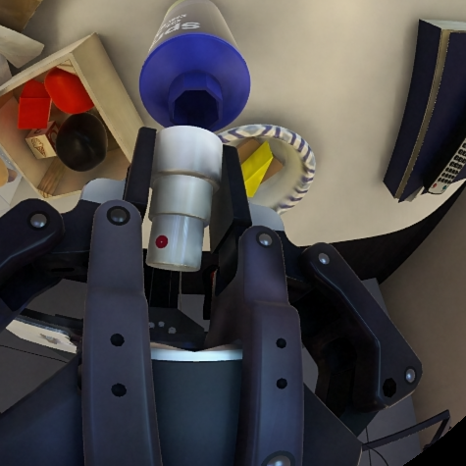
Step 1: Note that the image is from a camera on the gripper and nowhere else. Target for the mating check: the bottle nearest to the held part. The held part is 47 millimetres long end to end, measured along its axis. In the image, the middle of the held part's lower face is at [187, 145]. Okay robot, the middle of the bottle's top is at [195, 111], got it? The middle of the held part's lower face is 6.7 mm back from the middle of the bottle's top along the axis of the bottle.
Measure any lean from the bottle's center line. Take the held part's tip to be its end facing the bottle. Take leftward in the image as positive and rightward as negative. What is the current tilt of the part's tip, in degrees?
-5°
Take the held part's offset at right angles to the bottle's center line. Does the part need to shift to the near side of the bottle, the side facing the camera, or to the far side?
near
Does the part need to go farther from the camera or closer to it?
Closer to the camera, by 11.3 mm.
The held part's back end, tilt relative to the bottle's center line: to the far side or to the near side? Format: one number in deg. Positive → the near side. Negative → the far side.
-22
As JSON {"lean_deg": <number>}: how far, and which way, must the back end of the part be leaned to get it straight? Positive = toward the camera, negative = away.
{"lean_deg": 22}
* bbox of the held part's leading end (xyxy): [152, 124, 222, 161]
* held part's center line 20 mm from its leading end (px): [182, 193]
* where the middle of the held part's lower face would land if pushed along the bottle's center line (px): [187, 135]
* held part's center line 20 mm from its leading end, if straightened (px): [186, 181]
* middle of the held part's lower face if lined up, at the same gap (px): [196, 120]
